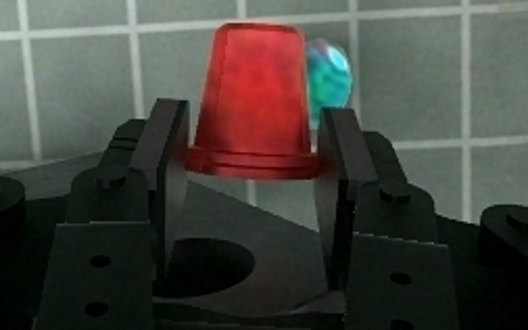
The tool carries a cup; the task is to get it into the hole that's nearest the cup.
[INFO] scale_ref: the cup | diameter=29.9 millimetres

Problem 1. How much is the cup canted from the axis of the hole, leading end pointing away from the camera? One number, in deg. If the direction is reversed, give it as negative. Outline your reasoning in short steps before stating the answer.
If it were straight, the cup would be seen about 73° from end-on
It's seen about 84° from end-on
Its rear end leans 84 - 73 = 11° farther from the camera, so its leading end points closer to the camera
Answer: -11
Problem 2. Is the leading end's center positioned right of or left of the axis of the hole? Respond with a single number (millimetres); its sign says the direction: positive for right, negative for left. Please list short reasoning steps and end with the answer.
Leading end at (250, 170), hole at (186, 265)
Gap along the axis ≈ 21.3 mm
Pushed straight in, it lands at (256, 262)
Its miss has a component of 69.3 px right
Scale that way ≈ 4.47 px/mm
Offset = 69.3 / 4.47 = 15.5 mm
Answer: 15.5
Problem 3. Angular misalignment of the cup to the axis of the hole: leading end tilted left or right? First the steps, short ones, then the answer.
Leading end at (250, 170)
30 mm back along its center line: (259, 33)
If it were straight, that would be at (243, 34)
The difference has a component of 17.5 px right
At about 4.65 px/mm, that's 17.5 / 4.65 = 3.8 mm
Its rear end leans asin(3.8 / 30) = 7° that way, so its leading end points left
Answer: left
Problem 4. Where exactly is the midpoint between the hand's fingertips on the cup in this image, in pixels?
(251, 156)
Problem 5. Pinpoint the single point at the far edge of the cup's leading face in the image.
(245, 163)
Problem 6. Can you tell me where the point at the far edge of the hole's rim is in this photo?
(188, 238)
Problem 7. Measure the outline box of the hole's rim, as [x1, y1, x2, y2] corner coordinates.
[117, 237, 255, 298]
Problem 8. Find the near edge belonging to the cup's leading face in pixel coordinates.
(257, 179)
